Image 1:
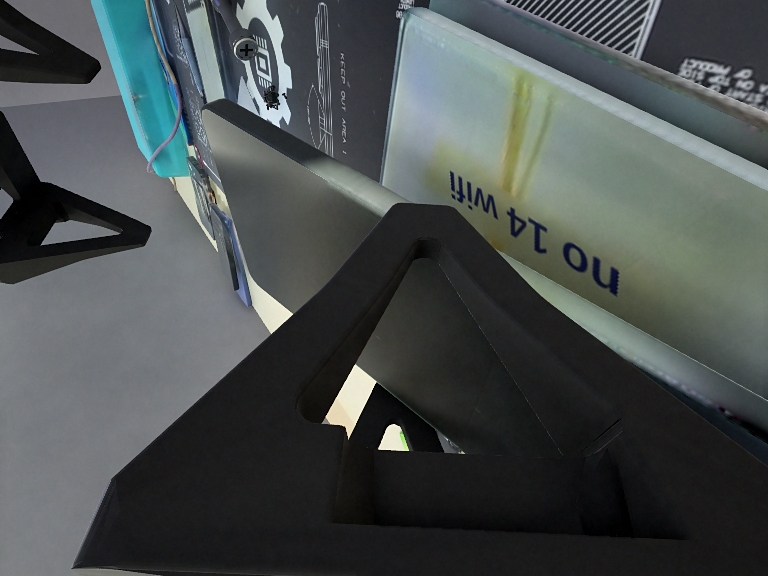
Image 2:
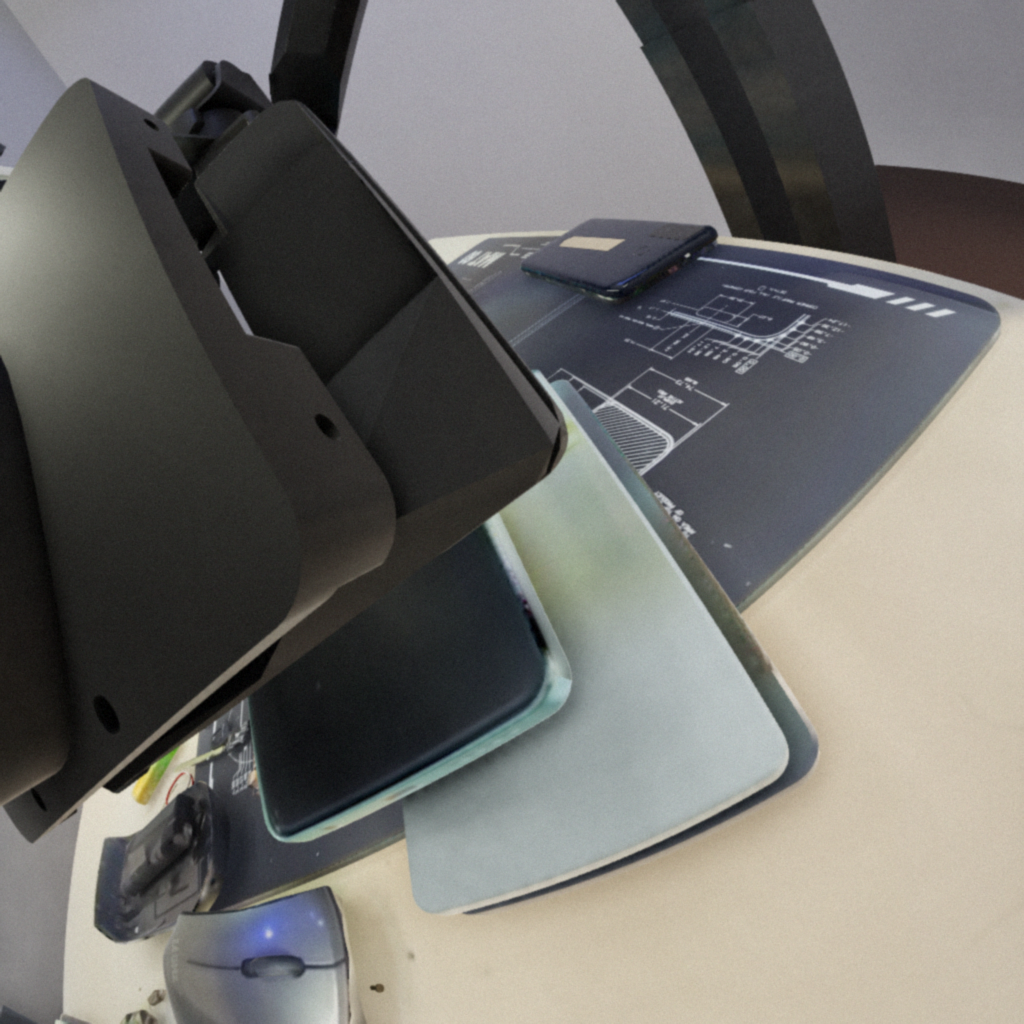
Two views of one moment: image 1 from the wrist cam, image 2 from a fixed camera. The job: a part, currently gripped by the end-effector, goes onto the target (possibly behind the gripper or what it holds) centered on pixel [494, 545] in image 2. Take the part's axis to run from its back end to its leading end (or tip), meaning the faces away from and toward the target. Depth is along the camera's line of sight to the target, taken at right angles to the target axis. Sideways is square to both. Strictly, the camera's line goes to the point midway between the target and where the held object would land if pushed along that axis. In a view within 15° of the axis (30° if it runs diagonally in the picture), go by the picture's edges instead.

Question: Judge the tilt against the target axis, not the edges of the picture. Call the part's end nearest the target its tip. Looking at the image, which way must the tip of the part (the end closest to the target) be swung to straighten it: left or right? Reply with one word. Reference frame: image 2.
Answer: left

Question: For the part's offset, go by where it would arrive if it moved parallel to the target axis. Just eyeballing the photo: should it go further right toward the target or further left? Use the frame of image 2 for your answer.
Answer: It should go further right.

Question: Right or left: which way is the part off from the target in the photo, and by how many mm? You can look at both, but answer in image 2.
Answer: Left, 19.9 mm

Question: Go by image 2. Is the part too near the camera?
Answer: No

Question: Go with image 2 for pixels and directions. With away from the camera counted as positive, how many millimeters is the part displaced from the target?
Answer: 28.0 mm

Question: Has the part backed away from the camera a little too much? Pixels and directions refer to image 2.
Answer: Yes

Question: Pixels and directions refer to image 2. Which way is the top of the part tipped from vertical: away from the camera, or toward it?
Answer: toward

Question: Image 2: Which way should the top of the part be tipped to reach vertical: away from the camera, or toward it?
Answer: away

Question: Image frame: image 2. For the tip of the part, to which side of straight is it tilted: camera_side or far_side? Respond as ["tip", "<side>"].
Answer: ["tip", "far_side"]
